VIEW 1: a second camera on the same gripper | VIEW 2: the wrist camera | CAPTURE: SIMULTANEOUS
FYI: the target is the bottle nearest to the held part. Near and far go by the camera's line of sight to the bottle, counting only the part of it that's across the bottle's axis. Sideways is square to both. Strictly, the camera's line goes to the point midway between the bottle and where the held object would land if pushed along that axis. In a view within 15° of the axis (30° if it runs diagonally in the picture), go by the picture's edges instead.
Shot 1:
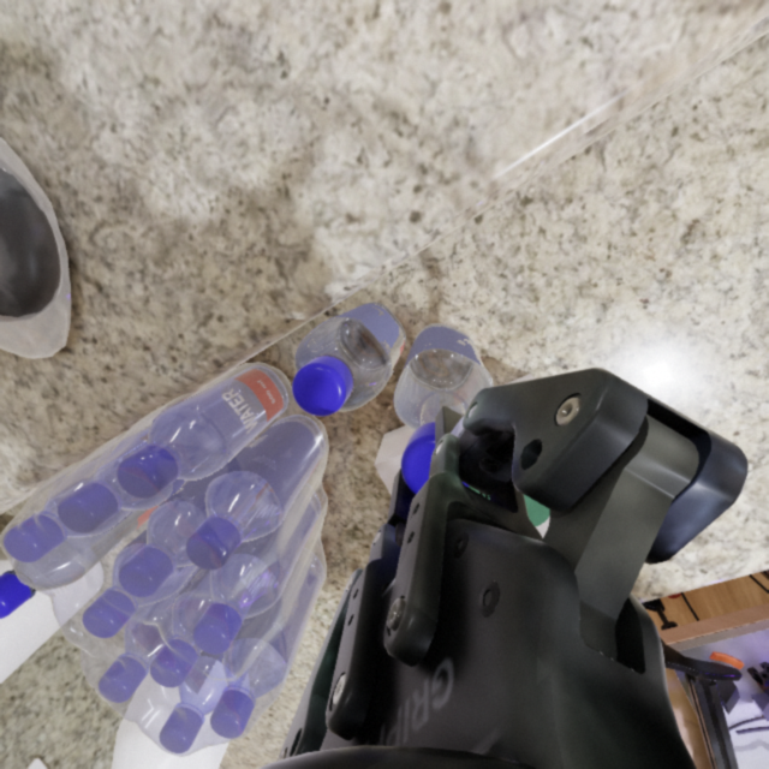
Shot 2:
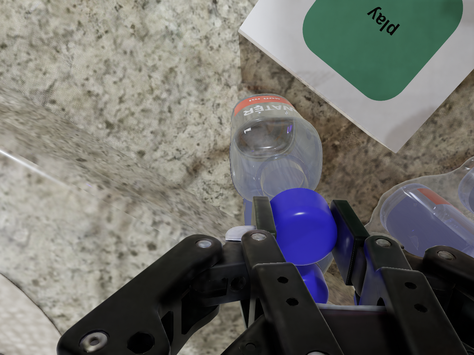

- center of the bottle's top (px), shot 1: [443, 425]
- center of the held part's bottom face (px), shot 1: [439, 452]
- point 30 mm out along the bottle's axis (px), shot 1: [443, 451]
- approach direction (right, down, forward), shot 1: [0.14, -0.30, 0.94]
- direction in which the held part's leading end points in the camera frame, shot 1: [0.23, -0.24, 0.94]
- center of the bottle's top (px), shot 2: [285, 188]
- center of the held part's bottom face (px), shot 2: [296, 216]
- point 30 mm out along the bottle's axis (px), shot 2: [294, 212]
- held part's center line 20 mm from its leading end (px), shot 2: [303, 241]
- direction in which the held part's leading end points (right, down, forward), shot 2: [0.01, -0.45, 0.89]
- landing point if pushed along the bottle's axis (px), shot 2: [287, 191]
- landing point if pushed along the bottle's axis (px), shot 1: [439, 425]
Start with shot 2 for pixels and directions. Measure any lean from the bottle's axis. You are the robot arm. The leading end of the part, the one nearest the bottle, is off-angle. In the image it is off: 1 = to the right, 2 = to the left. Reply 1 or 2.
1
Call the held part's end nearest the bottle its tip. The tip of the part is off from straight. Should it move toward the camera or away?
away
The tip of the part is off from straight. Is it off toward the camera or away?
toward
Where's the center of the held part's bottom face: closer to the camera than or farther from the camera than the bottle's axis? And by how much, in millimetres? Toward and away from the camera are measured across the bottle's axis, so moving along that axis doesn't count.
farther, 2 mm
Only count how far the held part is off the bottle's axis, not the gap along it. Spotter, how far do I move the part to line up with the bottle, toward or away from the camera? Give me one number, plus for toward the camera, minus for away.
+2 mm
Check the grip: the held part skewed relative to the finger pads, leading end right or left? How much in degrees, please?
left, 0.2°
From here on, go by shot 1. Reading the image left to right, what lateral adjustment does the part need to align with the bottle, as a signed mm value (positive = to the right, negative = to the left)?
+2 mm
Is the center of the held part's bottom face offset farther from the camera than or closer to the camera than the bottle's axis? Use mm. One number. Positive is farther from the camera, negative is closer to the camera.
0
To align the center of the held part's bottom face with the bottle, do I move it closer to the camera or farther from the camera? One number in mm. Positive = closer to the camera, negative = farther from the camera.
0
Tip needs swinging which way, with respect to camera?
Toward the camera.
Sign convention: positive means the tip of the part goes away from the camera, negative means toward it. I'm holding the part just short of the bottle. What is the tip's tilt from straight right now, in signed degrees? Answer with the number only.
4.0
